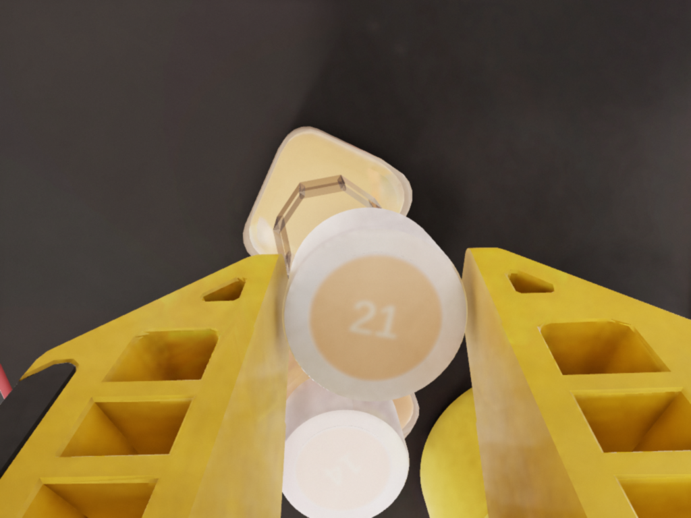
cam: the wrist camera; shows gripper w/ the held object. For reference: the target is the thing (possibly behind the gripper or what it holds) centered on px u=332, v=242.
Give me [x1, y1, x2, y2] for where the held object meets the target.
[230, 100, 530, 400]
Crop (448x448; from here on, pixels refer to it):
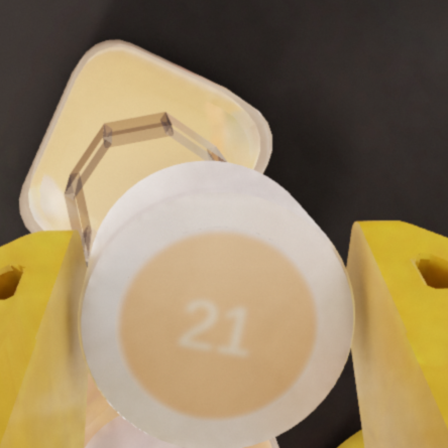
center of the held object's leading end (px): (205, 275)
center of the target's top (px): (152, 212)
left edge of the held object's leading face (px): (88, 276)
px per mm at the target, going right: 7.7
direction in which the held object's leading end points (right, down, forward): [-0.03, -0.23, 0.97]

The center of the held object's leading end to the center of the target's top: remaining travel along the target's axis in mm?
Hard to tell when looking along the axis: roughly 0 to 11 mm. A side view would help.
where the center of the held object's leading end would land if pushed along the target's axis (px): (198, 255)
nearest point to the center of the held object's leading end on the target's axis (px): (155, 229)

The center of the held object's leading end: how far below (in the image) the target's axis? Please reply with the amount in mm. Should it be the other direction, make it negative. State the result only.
6

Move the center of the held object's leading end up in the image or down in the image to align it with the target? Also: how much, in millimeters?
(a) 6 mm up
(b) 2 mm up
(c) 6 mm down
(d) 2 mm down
a

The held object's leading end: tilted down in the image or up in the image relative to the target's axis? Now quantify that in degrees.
1° down
